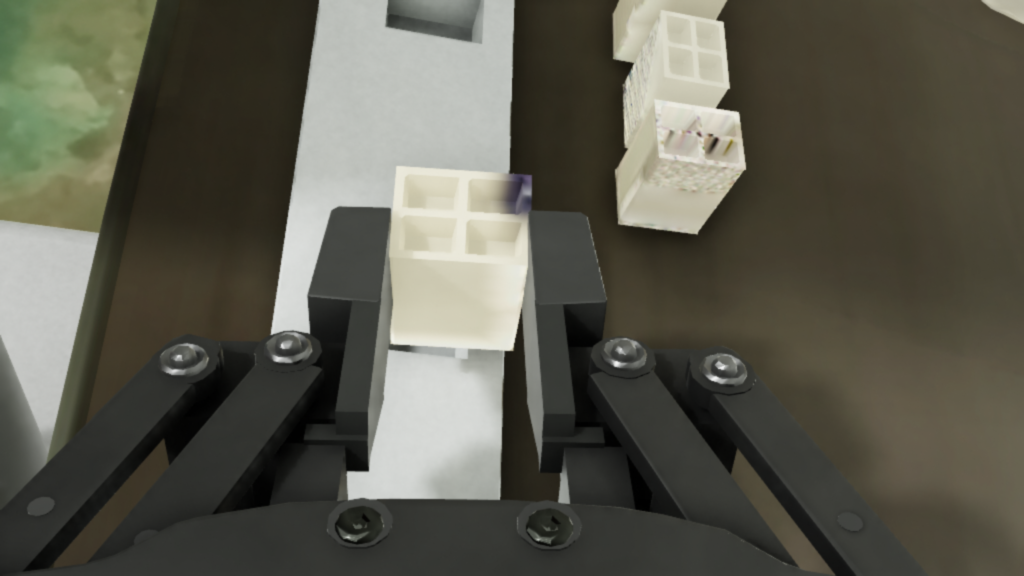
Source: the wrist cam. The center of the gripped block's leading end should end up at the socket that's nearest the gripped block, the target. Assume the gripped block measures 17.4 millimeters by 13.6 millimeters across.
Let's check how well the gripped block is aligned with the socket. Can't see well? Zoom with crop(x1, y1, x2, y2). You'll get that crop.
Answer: crop(300, 170, 650, 520)
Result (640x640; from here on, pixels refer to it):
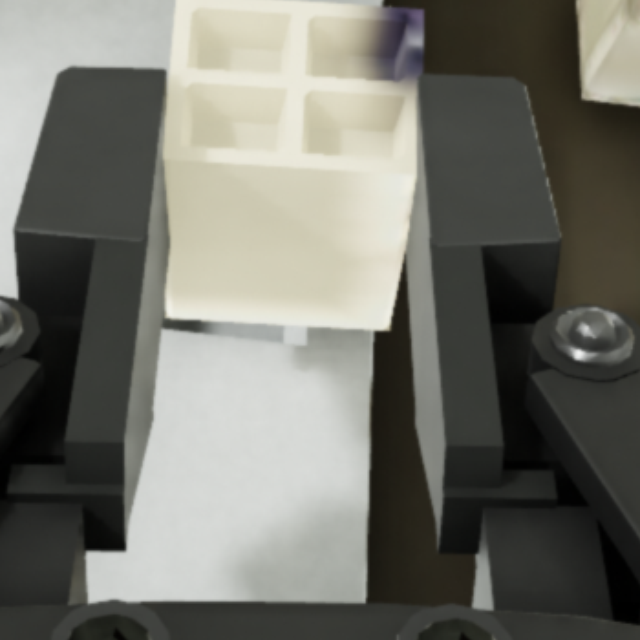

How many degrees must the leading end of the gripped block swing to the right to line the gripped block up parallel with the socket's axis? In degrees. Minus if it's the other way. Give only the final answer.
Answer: -8

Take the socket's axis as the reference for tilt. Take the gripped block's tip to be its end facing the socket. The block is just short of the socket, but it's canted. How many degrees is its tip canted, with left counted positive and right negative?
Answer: -8°

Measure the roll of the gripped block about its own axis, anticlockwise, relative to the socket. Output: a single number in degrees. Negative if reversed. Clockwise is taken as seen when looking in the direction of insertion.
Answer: 0

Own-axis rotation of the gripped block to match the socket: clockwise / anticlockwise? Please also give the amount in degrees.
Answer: 0 degrees

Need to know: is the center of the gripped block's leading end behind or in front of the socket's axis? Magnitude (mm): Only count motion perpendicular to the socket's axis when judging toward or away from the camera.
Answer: In front, 4.1 mm

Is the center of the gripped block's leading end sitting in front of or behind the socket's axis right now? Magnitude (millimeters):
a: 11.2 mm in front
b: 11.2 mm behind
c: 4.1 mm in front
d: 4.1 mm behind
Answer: c

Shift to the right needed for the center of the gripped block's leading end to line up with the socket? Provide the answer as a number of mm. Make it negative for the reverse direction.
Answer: -5.4

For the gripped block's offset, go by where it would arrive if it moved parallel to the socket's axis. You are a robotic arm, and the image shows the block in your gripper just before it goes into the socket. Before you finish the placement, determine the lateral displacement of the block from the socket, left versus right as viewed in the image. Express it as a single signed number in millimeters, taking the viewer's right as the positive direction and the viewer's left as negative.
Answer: +5.4 mm

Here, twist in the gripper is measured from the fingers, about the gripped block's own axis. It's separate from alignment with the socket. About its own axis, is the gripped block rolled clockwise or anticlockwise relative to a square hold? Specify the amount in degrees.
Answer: Clockwise, 1 degree
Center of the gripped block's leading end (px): x=282, y=247
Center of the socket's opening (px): x=207, y=258
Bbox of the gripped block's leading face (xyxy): [165, 166, 393, 330]
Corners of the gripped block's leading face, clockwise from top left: x=178, y=166, x=393, y=180, x=389, y=330, x=165, y=318
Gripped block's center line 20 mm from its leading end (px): x=293, y=113
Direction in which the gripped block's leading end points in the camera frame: [-0.09, 0.49, 0.87]
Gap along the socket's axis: 13.8 mm
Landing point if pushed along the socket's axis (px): x=252, y=320
